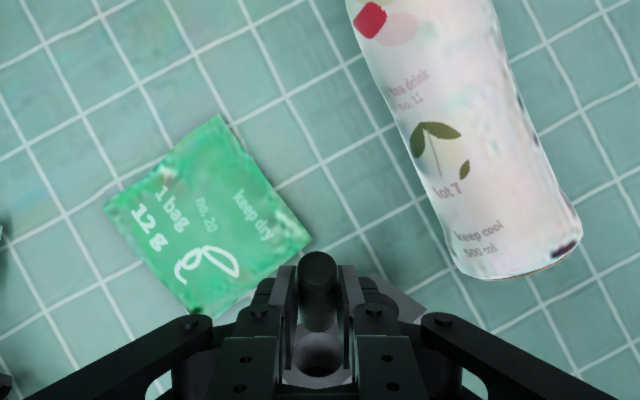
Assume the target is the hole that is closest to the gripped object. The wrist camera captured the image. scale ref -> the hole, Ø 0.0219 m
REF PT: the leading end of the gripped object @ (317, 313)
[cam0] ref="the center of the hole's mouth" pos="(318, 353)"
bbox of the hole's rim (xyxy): [292, 332, 344, 377]
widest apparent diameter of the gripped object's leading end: 38 px
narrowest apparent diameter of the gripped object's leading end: 36 px
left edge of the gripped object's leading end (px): (298, 314)
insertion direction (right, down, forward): [0.00, 0.83, 0.55]
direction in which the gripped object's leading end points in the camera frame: [0.00, 0.61, 0.79]
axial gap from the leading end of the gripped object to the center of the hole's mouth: 13.2 mm
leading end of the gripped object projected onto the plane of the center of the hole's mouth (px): (318, 333)
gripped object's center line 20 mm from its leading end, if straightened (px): (317, 280)

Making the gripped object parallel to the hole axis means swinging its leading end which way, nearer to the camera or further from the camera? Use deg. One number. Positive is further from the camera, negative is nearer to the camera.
-18.9

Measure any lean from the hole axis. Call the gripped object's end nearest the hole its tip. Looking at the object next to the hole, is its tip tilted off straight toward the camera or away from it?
Its tip is tilted off away from the camera.

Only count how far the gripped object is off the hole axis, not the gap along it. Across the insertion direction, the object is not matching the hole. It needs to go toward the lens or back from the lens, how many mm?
Toward the lens, 10.1 mm.

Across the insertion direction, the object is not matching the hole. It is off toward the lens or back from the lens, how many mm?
Back from the lens, 10.1 mm.
